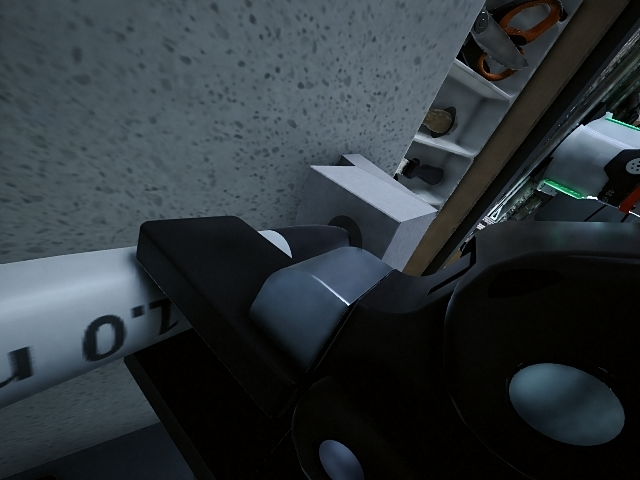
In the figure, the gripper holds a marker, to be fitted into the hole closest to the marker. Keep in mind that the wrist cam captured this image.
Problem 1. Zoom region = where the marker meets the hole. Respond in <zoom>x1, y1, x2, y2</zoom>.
<zoom>210, 160, 370, 320</zoom>
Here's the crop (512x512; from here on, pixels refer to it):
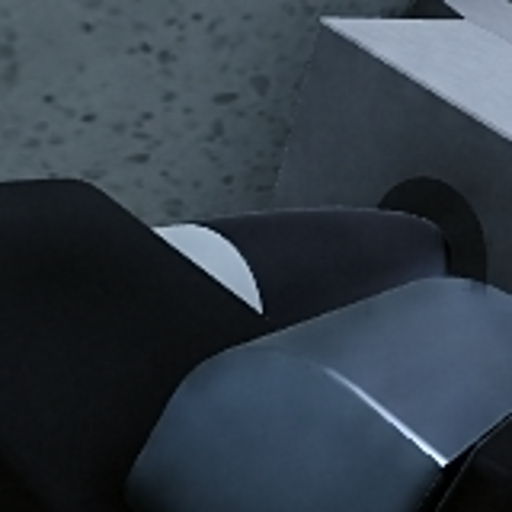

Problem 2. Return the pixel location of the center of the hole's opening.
x=422, y=259

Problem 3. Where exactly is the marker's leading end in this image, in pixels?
x=415, y=260

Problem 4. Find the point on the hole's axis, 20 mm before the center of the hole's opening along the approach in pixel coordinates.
x=333, y=287

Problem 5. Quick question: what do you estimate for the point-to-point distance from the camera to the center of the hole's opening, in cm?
12.8 cm

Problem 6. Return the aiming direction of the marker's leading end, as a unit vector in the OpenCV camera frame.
[0.52, -0.13, 0.84]

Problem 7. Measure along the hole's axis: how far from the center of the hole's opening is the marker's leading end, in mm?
1.9 mm

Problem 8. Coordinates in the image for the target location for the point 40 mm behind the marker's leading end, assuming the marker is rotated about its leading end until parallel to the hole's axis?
x=206, y=323

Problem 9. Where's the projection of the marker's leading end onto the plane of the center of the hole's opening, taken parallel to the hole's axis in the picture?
x=423, y=257

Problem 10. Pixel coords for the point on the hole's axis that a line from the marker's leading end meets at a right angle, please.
x=415, y=262

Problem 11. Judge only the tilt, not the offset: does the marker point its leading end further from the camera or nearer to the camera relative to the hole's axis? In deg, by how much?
Further, 14 degrees

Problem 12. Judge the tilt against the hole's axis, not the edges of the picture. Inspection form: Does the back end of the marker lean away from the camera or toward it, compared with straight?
The back end leans 14° toward the camera.

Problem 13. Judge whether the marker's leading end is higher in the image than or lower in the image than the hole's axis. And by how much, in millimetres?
Higher, 0.3 mm
